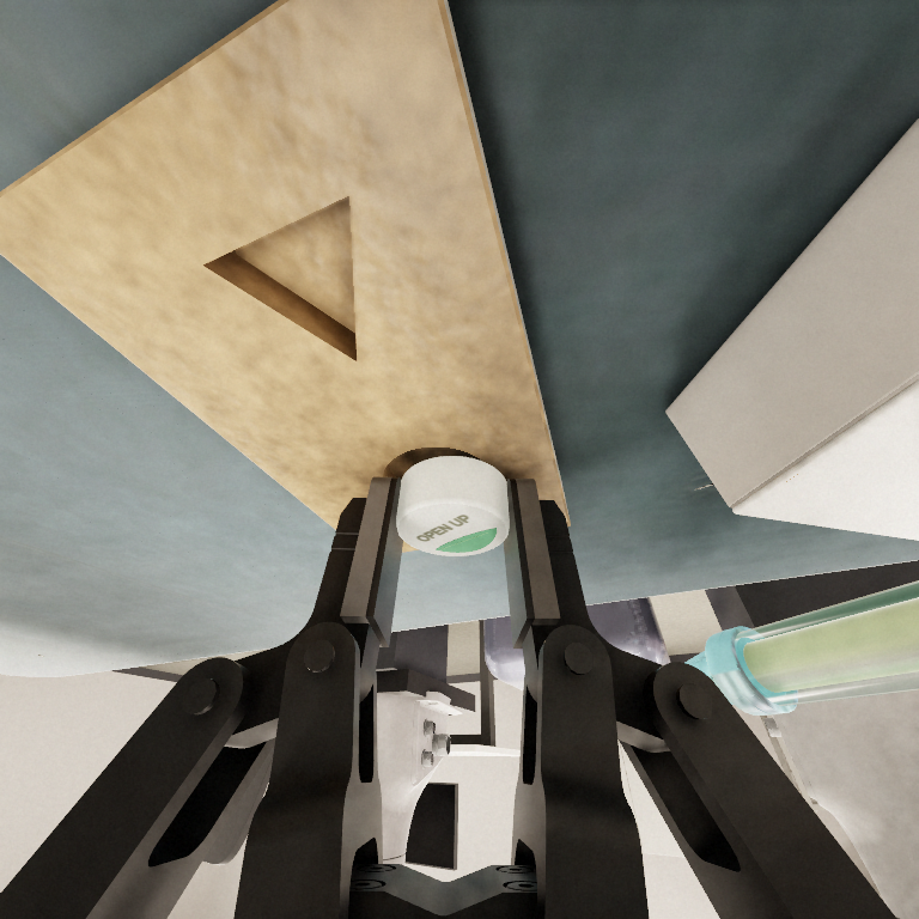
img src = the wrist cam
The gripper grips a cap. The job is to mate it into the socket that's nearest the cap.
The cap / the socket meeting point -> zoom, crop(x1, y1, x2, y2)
crop(300, 360, 600, 660)
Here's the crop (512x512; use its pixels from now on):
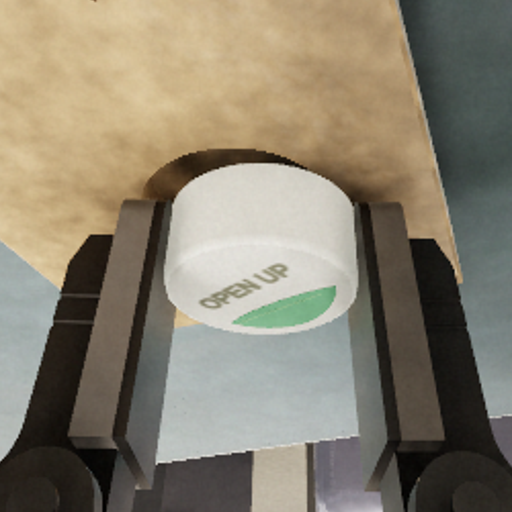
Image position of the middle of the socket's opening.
(237, 213)
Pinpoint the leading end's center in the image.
(263, 221)
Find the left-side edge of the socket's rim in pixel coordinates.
(140, 208)
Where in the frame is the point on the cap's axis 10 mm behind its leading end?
(261, 272)
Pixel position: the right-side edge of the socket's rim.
(333, 218)
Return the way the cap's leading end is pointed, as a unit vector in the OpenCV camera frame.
[0.02, -0.77, 0.64]
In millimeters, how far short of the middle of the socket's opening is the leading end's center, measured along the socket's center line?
1.8 mm
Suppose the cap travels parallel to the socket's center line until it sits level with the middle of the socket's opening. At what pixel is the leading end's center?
(263, 212)
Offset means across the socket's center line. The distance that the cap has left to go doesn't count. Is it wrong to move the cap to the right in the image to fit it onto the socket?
Yes
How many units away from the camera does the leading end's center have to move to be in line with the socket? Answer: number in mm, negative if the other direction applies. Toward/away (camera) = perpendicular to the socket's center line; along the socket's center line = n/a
0.7
